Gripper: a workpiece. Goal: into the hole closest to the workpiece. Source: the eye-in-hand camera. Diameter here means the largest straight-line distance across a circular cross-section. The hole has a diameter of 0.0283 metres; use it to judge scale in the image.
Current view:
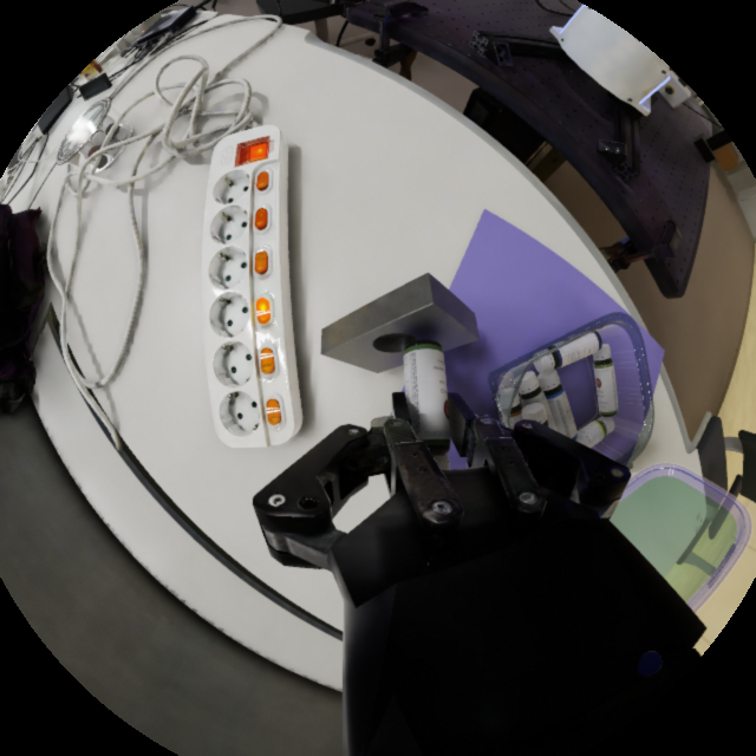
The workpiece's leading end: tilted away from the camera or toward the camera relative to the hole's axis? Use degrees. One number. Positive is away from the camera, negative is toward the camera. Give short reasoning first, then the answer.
If it were straight, the workpiece would be seen about 66° from end-on
It's seen about 66° from end-on
Its tail end leans 66 - 66 = 0°
=> 0
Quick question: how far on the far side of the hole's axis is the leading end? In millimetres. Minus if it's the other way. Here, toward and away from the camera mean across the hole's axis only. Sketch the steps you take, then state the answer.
Leading end at x=422, y=346, hole at x=395, y=343
Gap along the axis ≈ 5.2 mm
Pushed straight in, it lands at x=421, y=338
Its miss has a component of 3.0 px toward the camera
Scale that way ≈ 0.69 px/mm
Offset = 3.0 / 0.69 = 4.3 mm
=> -4.3
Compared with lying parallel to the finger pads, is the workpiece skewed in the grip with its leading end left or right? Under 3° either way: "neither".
neither
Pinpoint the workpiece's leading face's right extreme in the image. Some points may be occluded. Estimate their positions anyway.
x=441, y=345
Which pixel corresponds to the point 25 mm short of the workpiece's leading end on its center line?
x=425, y=386
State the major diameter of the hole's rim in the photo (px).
45
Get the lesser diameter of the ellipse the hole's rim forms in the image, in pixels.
19
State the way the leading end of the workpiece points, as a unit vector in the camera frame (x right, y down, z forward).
[-0.02, -0.95, 0.31]
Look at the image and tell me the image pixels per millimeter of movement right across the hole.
1.6
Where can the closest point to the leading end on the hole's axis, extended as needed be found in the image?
x=395, y=351
